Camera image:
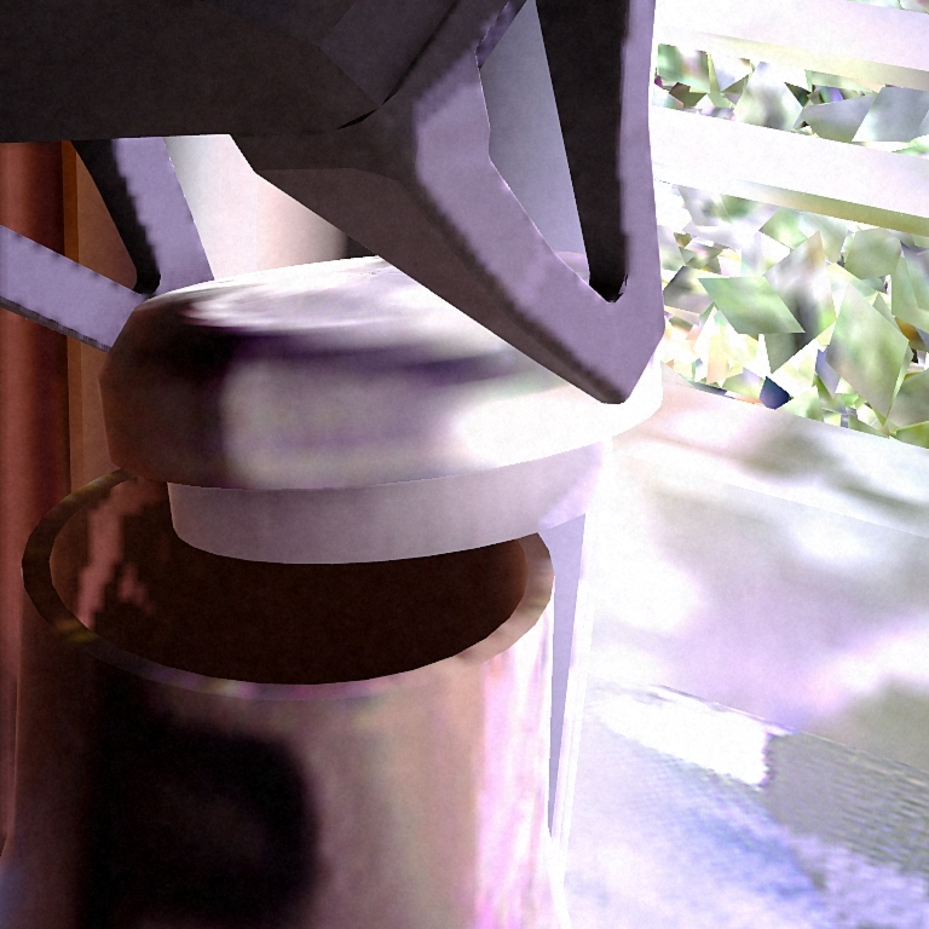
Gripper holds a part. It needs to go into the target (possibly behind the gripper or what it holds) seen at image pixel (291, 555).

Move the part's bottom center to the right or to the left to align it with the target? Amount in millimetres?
15.0 mm left
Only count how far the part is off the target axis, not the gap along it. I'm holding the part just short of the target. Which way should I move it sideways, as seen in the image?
Left.
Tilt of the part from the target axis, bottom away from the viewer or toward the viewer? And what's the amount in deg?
12.5 degrees toward
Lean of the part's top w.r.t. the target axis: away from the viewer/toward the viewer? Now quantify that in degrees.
12.5 degrees away
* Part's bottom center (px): (394,497)
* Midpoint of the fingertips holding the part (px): (399,357)
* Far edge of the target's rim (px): (301,452)
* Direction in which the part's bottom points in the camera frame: [0.09, 0.97, 0.24]
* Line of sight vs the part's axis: 75.5 degrees
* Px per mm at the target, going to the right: 6.6
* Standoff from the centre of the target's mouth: 10.6 mm
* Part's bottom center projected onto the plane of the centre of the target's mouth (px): (390,559)
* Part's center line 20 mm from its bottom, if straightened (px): (401,375)
